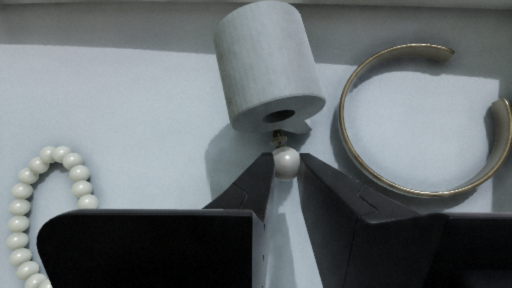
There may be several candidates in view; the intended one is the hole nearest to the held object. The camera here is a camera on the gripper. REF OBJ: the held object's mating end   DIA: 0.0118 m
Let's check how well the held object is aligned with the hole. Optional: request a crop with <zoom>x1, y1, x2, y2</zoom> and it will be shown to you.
<zoom>210, 100, 330, 220</zoom>
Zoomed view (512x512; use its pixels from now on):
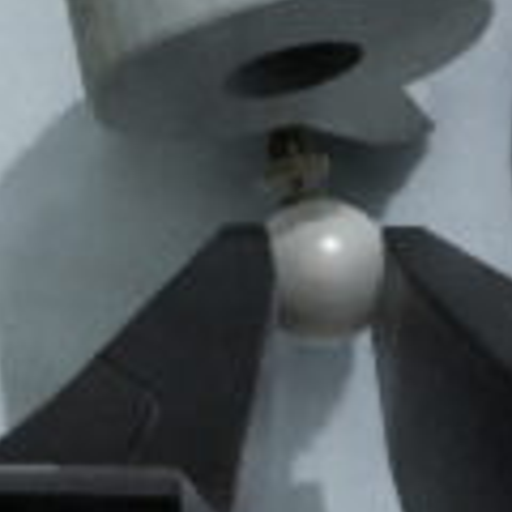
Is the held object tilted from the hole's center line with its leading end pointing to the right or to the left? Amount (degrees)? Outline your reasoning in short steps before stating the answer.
Leading end at (281, 130)
20 mm back along its center line: (338, 336)
If it were straight, that would be at (333, 339)
The difference has a component of 5.5 px to the right
At about 11.27 px/mm, that's 5.5 / 11.27 = 0.5 mm
Its back end leans asin(0.5 / 20) = 1° that way, so its leading end points to the left
So: 1° left
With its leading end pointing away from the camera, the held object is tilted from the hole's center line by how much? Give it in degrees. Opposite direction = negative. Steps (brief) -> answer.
If it were straight, the held object would be seen about 75° from end-on
It's seen about 71° from end-on
Its back end leans 75 - 71 = 4° nearer to the camera, so its leading end points further from the camera
So: 4
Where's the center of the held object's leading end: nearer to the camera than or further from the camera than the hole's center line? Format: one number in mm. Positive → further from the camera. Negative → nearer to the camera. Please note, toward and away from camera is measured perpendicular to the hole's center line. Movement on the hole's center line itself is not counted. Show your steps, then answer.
Leading end at (281, 130), hole at (291, 71)
Gap along the axis ≈ 2.3 mm
Pushed straight in, it lands at (276, 106)
Its miss has a component of 30.3 px further from the camera
Scale that way ≈ 3.21 px/mm
Offset = 30.3 / 3.21 = 9.4 mm
So: 9.4
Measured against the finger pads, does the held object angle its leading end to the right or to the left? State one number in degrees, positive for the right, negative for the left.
-14
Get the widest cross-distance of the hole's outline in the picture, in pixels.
147
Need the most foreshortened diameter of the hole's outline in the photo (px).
45
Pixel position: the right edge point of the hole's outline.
(364, 52)
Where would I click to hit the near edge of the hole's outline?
(286, 47)
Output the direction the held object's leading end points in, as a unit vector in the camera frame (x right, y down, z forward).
[-0.23, -0.93, 0.30]
